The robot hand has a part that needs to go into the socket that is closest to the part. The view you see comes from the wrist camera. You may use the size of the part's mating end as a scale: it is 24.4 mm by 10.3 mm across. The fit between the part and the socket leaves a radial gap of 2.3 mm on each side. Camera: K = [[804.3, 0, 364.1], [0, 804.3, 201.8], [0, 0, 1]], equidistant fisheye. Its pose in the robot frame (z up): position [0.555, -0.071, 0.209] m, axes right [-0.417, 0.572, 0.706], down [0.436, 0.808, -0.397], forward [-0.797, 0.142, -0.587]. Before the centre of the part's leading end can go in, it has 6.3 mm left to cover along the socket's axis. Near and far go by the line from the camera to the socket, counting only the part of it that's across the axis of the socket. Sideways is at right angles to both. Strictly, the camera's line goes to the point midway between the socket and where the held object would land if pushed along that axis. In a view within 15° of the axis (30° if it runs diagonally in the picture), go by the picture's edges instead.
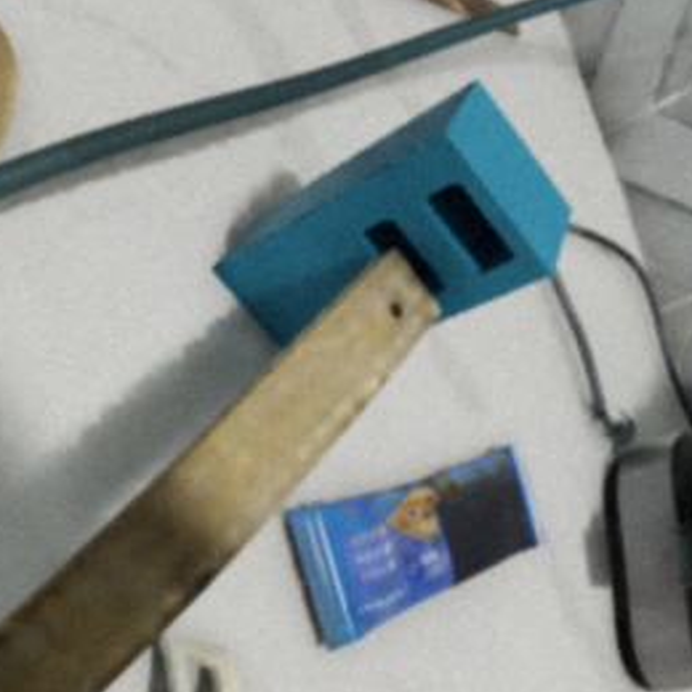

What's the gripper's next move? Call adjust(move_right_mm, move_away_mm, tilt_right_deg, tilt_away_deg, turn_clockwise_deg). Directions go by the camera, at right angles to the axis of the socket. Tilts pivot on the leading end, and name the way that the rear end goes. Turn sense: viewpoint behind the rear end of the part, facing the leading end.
adjust(-5.3, -0.6, 9, 6, 5)
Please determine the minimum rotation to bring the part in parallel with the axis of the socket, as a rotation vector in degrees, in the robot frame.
[0, 0, 11]
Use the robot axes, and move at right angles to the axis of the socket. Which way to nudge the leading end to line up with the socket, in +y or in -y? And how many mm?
-y, 4.9 mm
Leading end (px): (409, 284)
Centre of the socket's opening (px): (401, 262)
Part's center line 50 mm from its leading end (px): (325, 372)
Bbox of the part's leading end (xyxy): [374, 244, 444, 322]
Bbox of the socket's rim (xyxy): [354, 216, 448, 305]
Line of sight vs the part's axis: 37°
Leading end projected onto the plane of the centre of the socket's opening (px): (416, 272)
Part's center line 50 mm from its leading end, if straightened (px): (346, 401)
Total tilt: 11°
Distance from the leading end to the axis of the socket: 5.3 mm
